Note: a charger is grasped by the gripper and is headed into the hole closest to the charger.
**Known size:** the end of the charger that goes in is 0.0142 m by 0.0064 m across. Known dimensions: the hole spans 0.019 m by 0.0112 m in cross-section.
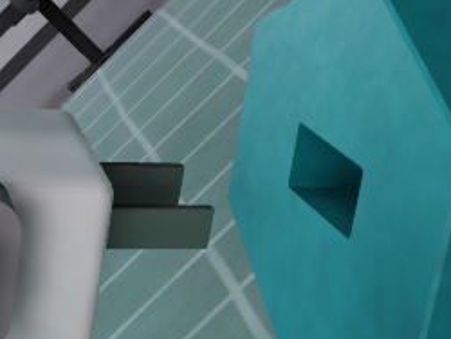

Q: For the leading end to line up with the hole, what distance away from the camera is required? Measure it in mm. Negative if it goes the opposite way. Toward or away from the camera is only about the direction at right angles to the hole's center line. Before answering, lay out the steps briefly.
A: Leading end at (195, 204), hole at (323, 178)
Gap along the axis ≈ 23.9 mm
Pushed straight in, it lands at (347, 201)
Its miss has a component of 22.7 px nearer to the camera
Scale that way ≈ 3.63 px/mm
Offset = 22.7 / 3.63 = 6.3 mm
Answer: 6.3
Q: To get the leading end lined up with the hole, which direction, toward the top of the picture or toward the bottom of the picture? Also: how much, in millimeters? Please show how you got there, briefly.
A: Leading end at (195, 204), hole at (323, 178)
Gap along the axis ≈ 23.9 mm
Pushed straight in, it lands at (347, 201)
Its miss has a component of 23.5 px toward the bottom of the picture
Scale that way ≈ 6.8 px/mm
Offset = 23.5 / 6.8 = 3.5 mm
Answer: Up, 3.5 mm
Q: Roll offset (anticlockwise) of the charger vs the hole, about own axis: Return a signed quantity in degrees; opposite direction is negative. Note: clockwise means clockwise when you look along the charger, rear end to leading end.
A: -3
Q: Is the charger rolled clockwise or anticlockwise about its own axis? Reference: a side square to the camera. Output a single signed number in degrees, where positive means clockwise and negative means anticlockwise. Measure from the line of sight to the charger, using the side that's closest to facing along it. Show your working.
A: Across its leading end, its midline runs from (191, 224) to (198, 184)
Square to the camera, that would run from (195, 227) to (194, 181)
So it's rolled about 28° clockwise
Answer: 28
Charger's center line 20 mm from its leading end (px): (56, 203)
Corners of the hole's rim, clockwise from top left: (299, 121), (363, 169), (349, 240), (287, 186)
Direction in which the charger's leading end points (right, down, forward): [0.98, 0.03, 0.17]
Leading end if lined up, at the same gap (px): (176, 180)
